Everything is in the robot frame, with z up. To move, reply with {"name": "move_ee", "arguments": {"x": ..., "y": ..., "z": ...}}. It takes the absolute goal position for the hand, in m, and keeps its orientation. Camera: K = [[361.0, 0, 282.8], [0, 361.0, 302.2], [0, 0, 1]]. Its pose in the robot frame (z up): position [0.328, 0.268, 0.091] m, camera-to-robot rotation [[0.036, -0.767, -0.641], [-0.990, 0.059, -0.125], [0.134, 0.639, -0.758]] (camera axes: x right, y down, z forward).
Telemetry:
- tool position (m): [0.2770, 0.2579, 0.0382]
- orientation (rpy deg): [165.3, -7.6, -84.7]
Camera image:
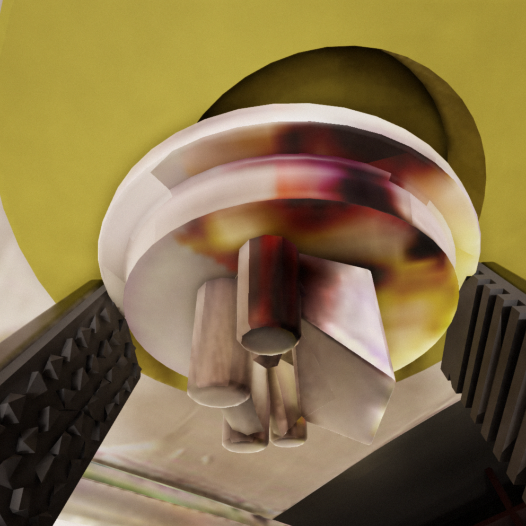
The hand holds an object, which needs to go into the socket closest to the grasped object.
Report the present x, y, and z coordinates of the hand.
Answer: [0.2770, 0.2579, 0.0382]
